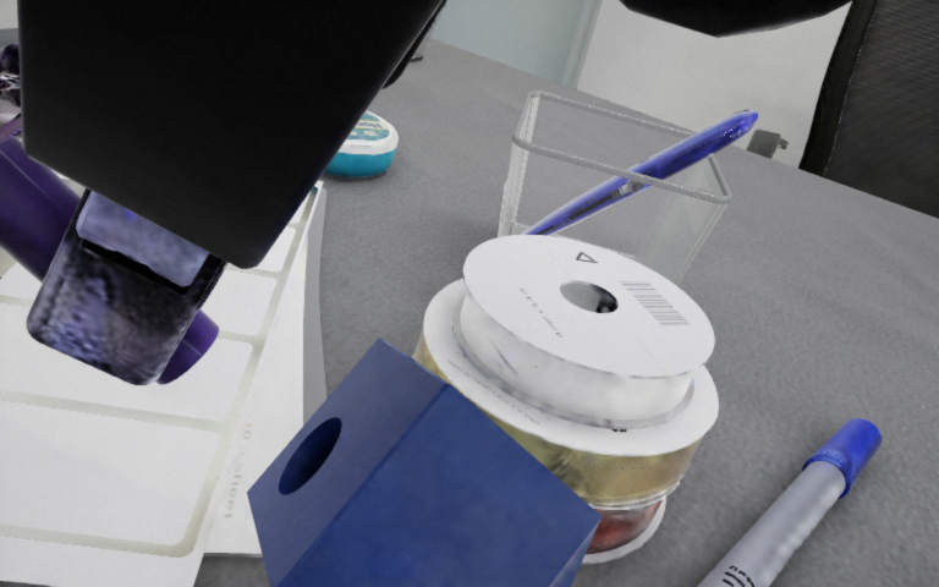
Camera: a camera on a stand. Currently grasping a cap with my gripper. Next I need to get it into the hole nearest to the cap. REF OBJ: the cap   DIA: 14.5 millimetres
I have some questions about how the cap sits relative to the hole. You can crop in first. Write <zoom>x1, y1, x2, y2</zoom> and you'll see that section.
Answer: <zoom>0, 47, 540, 587</zoom>
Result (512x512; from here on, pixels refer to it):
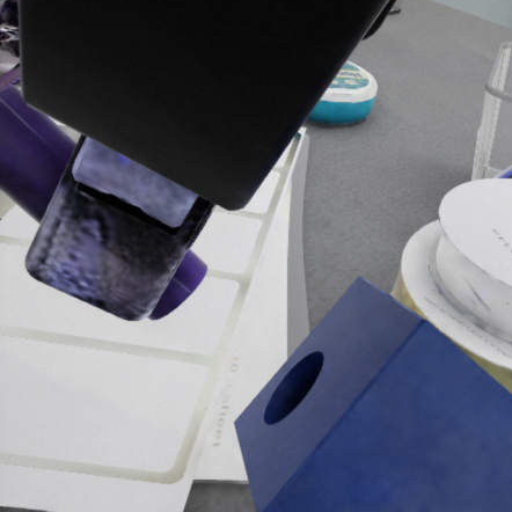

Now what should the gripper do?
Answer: Swing the cap's rear end 4° down in the image and 7° farther from the camera, pivoting on its leading end. Move the cap 0.1 cm down in the image and 0.7 cm closer to the camera. Then slide it straight in.
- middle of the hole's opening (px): x=293, y=387
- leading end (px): x=179, y=292
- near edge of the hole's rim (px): x=305, y=396
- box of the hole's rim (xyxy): [264, 351, 323, 424]
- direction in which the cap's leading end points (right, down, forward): [0.57, 0.69, 0.43]
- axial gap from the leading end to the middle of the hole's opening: 2.8 cm
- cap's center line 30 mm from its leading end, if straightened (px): x=42, y=188
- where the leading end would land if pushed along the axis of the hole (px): x=288, y=375
